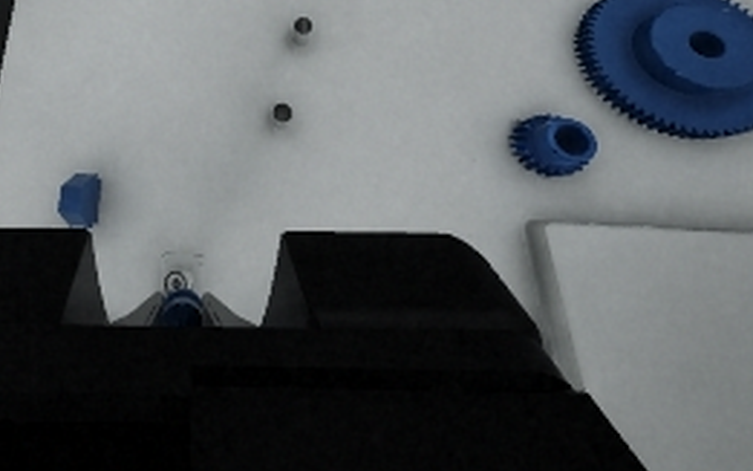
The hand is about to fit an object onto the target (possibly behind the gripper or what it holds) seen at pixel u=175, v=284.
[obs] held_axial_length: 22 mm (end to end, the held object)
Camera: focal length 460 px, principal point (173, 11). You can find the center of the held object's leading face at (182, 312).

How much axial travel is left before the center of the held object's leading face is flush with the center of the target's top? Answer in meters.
Can't tell exactly when looking along the axis: roughly 0.0120 to 0.0330 m. A look from the side would help.

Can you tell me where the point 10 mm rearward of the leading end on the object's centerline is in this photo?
(182, 322)

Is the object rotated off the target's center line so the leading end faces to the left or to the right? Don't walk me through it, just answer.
left

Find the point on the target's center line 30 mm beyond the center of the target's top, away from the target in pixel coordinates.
(157, 297)

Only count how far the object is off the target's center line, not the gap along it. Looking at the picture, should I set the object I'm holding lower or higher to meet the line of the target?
higher

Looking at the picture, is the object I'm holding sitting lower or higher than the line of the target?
lower

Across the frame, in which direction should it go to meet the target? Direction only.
left

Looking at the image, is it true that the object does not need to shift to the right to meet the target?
Yes

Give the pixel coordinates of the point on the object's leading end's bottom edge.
(183, 338)

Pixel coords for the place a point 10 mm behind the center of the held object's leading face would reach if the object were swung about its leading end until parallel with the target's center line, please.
(177, 319)

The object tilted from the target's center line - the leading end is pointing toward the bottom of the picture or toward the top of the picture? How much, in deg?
5° up

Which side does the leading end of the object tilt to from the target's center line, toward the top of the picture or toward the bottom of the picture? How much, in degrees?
5° up

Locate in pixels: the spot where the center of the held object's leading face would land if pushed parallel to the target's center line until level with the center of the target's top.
(193, 301)

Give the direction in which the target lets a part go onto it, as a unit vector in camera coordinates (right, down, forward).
[0.19, 0.39, 0.90]
